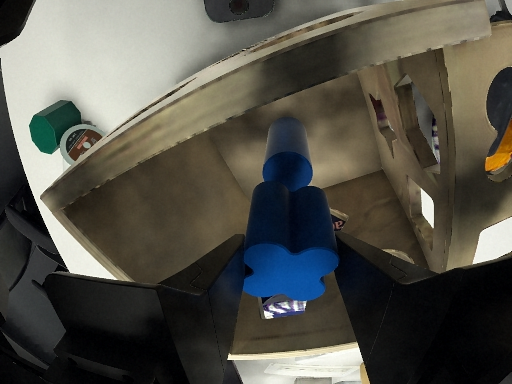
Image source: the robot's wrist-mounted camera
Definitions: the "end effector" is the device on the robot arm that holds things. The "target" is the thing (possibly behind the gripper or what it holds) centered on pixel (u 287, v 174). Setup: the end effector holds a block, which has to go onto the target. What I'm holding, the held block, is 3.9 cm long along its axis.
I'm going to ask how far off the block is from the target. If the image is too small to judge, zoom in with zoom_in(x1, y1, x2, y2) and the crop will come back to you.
zoom_in(210, 120, 420, 330)
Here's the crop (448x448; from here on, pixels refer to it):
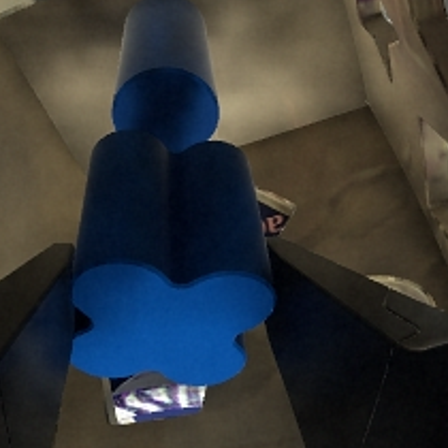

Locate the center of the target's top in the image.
(165, 117)

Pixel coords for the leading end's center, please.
(164, 197)

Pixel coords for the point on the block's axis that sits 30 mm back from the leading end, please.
(164, 295)

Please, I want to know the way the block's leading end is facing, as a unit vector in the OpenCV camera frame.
[0.09, -0.58, 0.81]

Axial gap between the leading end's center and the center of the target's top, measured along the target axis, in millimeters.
26 mm

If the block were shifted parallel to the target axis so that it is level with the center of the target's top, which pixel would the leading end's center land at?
(164, 135)

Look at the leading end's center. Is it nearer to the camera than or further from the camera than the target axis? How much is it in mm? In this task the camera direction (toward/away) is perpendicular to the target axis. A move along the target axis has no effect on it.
Further, 6 mm

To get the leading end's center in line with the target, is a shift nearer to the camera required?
Yes

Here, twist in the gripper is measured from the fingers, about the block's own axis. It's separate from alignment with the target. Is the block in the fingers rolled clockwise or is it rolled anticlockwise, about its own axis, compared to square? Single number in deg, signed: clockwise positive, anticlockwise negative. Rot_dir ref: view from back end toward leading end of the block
8

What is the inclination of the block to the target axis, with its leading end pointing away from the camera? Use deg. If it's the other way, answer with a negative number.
1
